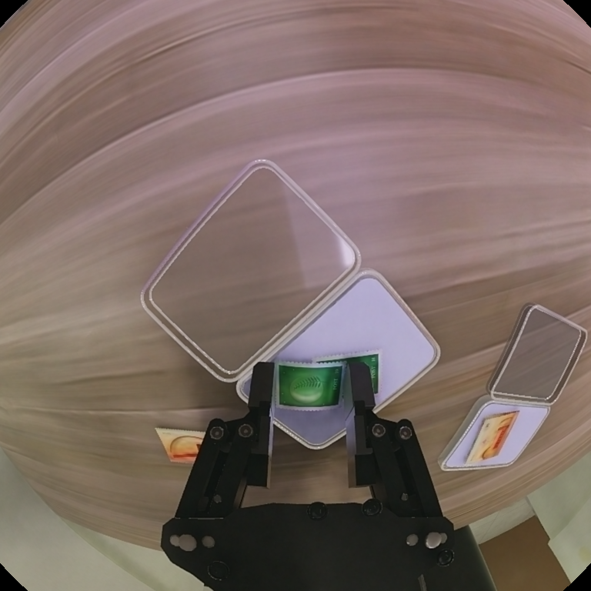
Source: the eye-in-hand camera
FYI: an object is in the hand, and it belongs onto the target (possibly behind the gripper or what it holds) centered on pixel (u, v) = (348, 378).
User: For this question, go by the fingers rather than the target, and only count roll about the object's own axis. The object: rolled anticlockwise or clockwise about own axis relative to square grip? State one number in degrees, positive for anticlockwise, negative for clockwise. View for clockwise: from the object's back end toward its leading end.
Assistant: 0.1
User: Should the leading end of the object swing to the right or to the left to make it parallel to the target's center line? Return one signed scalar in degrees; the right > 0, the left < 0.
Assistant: 0.1
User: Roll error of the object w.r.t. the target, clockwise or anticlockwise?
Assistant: Clockwise
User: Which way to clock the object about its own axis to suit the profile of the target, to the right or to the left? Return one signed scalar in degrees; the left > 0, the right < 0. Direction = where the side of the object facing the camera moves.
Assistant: 7.6
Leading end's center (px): (309, 385)
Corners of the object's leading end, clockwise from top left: (274, 359), (346, 360), (341, 407), (275, 406)
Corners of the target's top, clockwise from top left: (311, 357), (382, 348), (381, 396), (316, 405)
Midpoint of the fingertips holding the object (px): (310, 371)
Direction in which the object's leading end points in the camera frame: [0.02, -0.26, 0.97]
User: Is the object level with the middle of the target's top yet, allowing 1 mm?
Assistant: Yes
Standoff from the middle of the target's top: 0 mm
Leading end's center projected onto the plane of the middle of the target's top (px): (309, 385)
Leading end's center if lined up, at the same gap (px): (348, 378)
